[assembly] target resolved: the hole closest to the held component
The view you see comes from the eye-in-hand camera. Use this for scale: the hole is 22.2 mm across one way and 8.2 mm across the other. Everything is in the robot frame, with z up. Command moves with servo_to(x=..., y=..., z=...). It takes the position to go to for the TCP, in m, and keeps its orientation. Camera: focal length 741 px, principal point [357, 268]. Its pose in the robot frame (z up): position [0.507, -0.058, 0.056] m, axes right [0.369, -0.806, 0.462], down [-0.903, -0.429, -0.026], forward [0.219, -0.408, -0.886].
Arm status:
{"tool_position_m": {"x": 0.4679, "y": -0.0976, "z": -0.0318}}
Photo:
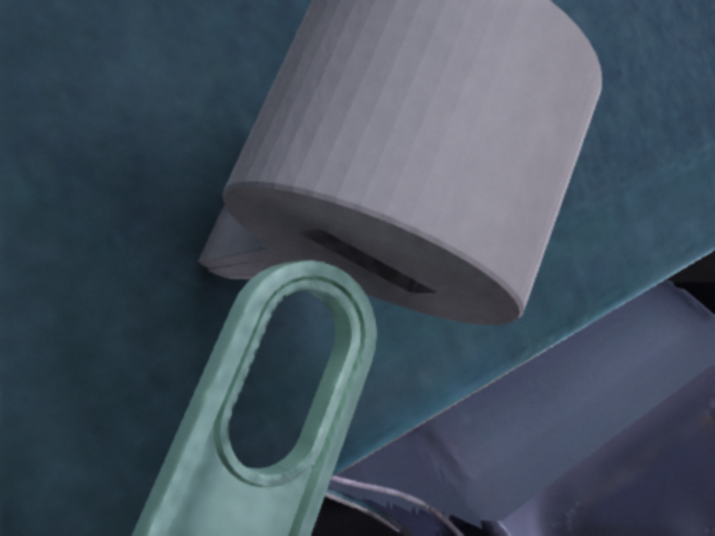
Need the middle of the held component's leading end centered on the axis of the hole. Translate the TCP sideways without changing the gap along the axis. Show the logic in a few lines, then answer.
Now at {"x": 0.4679, "y": -0.0976, "z": -0.0318}
Move by {"x": 0.0000, "y": -0.0079, "z": -0.0054}
x: 0.4679 + 0.0000 = 0.4679
y: -0.0976 - 0.0079 = -0.1055
z: -0.0318 - 0.0054 = -0.0372
Final answer: servo_to(x=0.4679, y=-0.1055, z=-0.0372)
